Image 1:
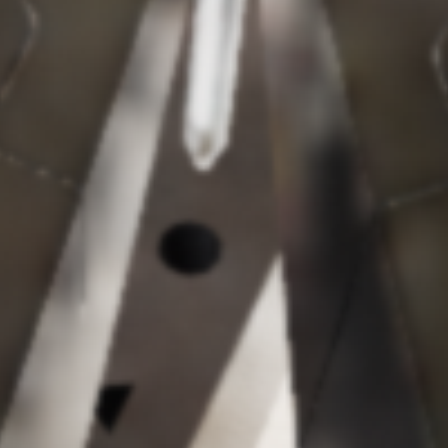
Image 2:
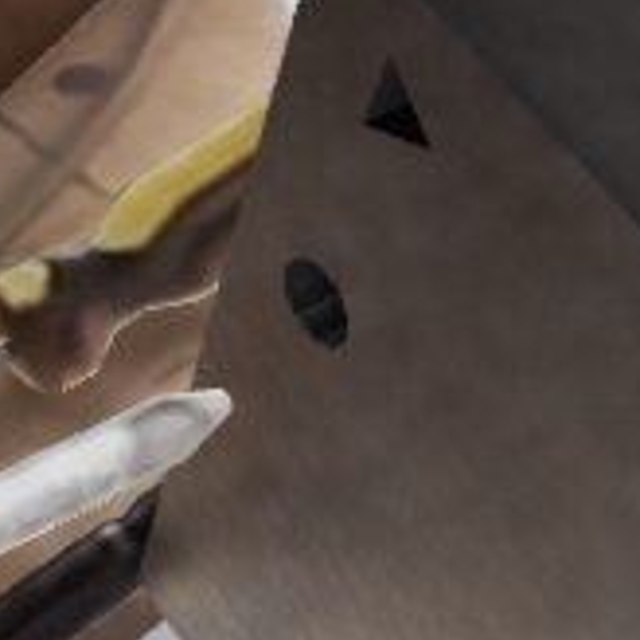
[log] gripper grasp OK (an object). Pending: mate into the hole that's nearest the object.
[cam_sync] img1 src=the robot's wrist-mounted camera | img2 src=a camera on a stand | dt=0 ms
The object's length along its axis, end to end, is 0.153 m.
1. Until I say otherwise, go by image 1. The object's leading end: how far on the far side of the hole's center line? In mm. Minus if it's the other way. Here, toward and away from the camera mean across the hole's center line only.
4.6
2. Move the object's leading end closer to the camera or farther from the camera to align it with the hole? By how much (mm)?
closer, 4.6 mm
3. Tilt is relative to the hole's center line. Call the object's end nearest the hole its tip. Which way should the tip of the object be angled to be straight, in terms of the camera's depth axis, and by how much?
Toward the camera, 4.6°
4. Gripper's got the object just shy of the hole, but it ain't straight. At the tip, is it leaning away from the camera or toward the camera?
Away
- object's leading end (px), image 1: (202, 162)
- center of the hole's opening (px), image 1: (190, 248)
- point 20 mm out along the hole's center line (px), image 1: (207, 106)
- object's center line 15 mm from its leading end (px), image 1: (215, 63)
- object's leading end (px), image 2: (225, 401)
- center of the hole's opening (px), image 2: (315, 302)
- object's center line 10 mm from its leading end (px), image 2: (95, 463)
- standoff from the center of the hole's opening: 7.2 mm
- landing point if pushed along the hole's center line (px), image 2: (311, 353)
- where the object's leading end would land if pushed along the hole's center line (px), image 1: (196, 210)
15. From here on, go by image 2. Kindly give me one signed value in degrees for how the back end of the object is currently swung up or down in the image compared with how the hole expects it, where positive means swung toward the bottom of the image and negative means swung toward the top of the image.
-3.3°
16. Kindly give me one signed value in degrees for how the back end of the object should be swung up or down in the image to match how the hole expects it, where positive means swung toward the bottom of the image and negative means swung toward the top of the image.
+3.3°
